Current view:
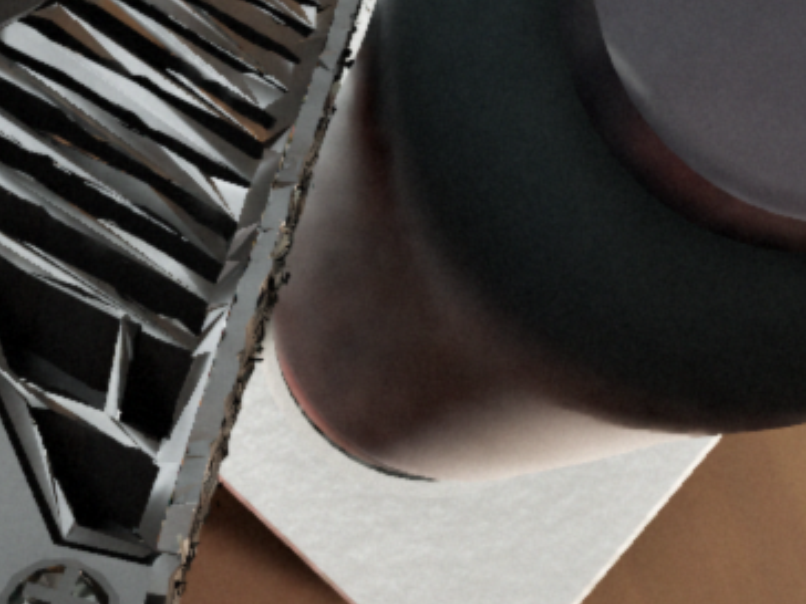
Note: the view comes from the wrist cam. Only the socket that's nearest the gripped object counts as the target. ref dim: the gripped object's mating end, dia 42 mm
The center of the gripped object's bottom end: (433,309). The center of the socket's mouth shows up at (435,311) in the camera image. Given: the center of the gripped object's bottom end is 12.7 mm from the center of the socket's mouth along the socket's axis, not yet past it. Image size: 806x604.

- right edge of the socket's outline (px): (615,311)
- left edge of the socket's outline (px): (254,311)
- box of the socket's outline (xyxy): [254, 130, 615, 497]
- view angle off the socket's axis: 0°
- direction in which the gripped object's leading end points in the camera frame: [-0.25, 0.34, 0.91]
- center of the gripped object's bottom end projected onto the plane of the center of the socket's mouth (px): (433,310)
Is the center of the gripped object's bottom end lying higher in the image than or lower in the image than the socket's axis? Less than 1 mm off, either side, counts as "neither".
neither
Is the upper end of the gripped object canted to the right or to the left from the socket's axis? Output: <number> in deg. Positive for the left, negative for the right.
-10
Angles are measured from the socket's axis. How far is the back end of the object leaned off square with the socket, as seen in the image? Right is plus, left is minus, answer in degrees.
10°
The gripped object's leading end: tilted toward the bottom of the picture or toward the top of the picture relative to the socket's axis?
down
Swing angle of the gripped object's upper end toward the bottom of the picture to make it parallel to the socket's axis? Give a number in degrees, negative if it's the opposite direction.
8
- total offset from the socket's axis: 0.3 mm
